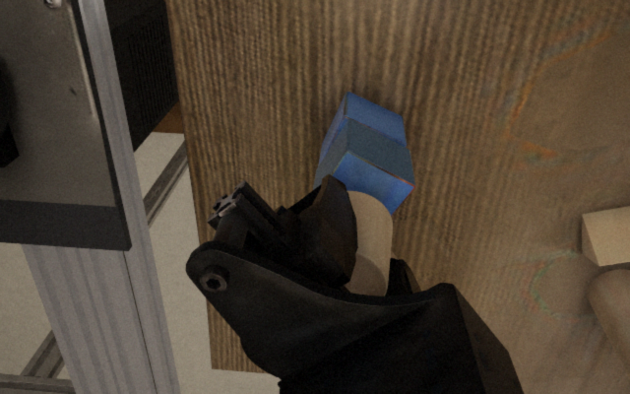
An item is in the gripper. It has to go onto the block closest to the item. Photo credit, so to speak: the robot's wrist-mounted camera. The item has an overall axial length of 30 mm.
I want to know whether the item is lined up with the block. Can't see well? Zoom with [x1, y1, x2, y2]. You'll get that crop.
[270, 110, 490, 330]
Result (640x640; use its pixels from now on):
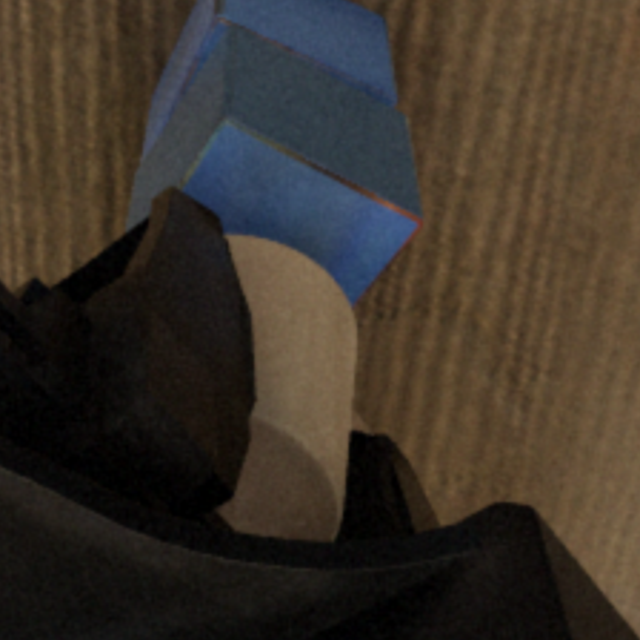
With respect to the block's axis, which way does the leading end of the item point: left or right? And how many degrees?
Right, 4.9°
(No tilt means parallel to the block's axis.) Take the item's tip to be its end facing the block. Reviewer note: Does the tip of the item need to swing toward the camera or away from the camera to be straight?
The tip needs to swing 3.9° away from the camera.
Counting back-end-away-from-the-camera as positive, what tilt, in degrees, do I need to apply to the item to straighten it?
-3.9 degrees
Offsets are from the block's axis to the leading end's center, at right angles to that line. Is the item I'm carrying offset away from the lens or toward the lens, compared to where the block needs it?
It's offset away from the lens.
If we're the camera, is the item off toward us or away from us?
away from us
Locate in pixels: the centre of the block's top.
(266, 253)
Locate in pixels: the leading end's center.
(238, 329)
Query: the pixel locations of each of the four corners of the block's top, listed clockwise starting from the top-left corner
(224, 112), (428, 222), (304, 380), (112, 283)
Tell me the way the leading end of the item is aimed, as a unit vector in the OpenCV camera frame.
[0.17, -0.58, 0.79]
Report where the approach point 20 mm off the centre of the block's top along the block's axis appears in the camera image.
(264, 344)
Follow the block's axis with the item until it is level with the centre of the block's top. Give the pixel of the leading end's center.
(240, 273)
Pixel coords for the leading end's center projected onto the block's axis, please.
(265, 309)
